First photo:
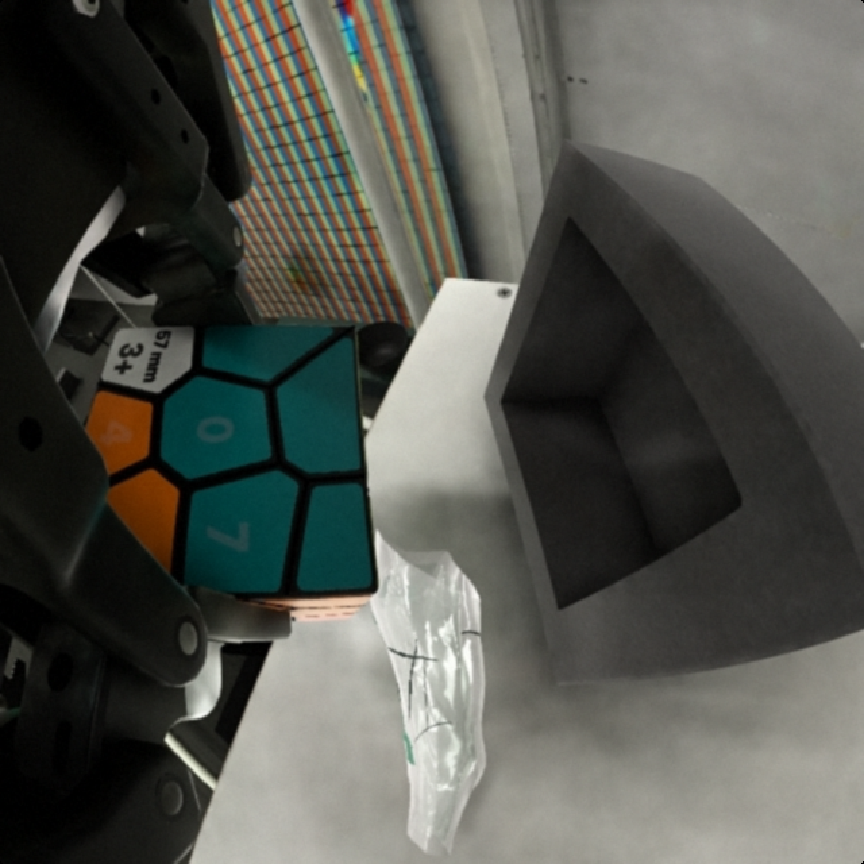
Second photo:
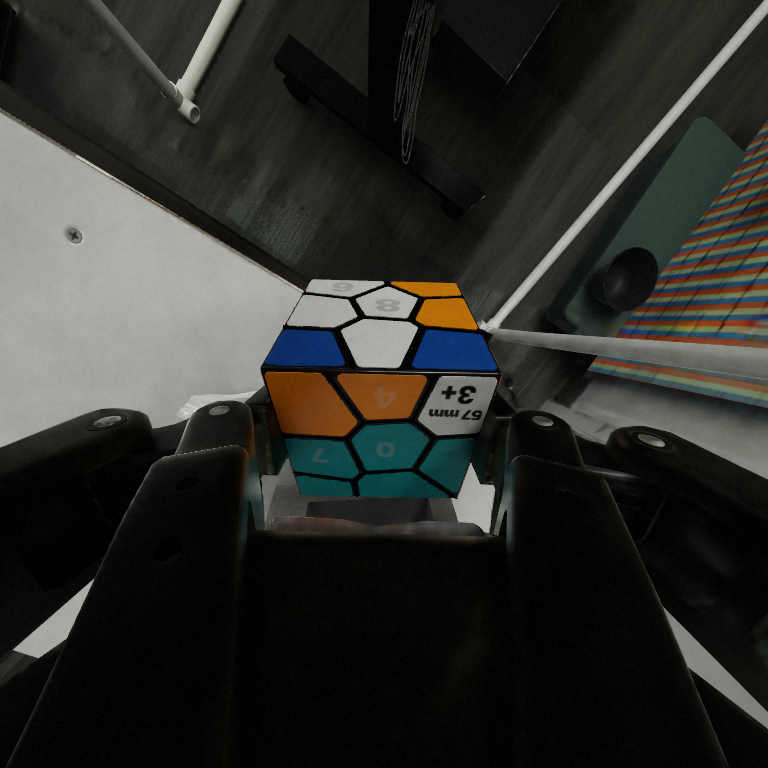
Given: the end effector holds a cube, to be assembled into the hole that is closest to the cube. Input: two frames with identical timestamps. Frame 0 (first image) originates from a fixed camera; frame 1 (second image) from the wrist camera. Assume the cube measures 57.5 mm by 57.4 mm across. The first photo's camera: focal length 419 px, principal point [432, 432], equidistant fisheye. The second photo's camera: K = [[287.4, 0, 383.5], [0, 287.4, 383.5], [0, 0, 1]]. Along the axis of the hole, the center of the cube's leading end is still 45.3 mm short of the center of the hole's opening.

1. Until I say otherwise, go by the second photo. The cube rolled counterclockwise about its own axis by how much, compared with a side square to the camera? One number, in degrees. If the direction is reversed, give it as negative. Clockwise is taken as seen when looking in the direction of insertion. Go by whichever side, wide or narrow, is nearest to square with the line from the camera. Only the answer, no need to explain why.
0
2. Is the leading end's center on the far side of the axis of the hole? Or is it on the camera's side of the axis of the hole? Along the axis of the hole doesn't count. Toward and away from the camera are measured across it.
far side
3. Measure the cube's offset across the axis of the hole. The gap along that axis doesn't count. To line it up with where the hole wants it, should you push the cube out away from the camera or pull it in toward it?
Pull in
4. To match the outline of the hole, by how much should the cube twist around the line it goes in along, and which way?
Anticlockwise, 5°.
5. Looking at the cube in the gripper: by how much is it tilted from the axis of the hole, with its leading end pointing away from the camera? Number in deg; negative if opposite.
8
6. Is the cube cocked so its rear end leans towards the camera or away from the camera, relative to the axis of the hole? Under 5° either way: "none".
towards
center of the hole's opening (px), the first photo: [573, 431]
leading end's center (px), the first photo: [352, 492]
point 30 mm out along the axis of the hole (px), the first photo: [428, 442]
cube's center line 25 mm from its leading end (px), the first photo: [250, 494]
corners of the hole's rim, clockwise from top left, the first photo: [568, 214], [744, 504], [558, 611], [499, 401]
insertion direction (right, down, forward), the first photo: [0.98, -0.07, 0.18]
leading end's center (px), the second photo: [380, 436]
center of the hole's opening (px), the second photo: [371, 561]
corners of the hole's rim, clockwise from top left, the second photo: [308, 502], [427, 496], [464, 650], [279, 667]
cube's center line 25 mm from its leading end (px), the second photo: [381, 393]
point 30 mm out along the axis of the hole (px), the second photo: [371, 520]
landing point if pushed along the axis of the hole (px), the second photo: [379, 502]
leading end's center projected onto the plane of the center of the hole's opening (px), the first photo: [525, 475]
